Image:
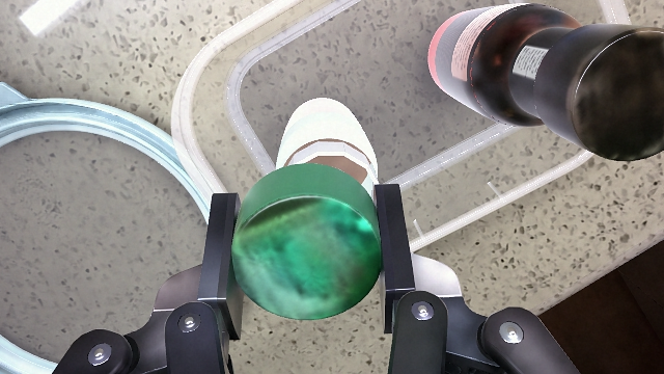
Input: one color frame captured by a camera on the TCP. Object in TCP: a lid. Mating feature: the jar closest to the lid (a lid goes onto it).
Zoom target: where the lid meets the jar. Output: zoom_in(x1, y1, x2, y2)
zoom_in(200, 90, 420, 310)
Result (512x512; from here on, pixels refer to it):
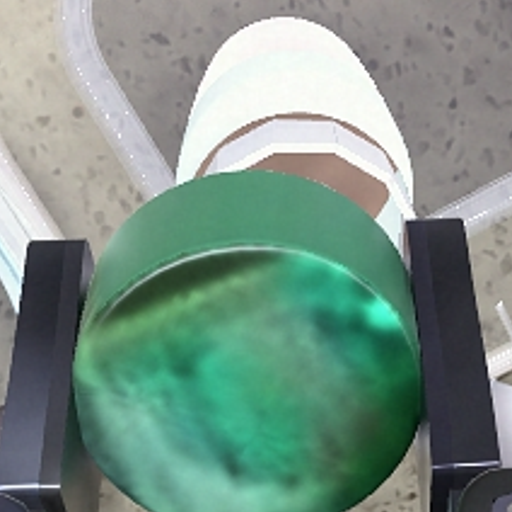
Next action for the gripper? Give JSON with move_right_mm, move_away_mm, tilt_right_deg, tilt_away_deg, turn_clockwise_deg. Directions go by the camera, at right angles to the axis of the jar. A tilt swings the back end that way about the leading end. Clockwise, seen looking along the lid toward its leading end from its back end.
{"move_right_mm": 7.3, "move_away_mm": 2.5, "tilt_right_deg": 1, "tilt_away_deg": -11, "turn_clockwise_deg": 0}
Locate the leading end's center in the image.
[251, 318]
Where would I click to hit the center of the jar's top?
[302, 257]
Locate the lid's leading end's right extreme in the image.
[417, 313]
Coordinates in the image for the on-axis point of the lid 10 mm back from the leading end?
[249, 364]
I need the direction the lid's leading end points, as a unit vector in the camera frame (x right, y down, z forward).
[-0.02, -0.48, 0.88]
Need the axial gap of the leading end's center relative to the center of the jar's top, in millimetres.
28.9 mm
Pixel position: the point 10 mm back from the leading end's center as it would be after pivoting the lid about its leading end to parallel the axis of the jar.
[250, 351]
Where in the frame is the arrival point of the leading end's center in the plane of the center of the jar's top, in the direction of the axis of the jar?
[253, 243]
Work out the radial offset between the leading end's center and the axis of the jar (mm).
7.7 mm
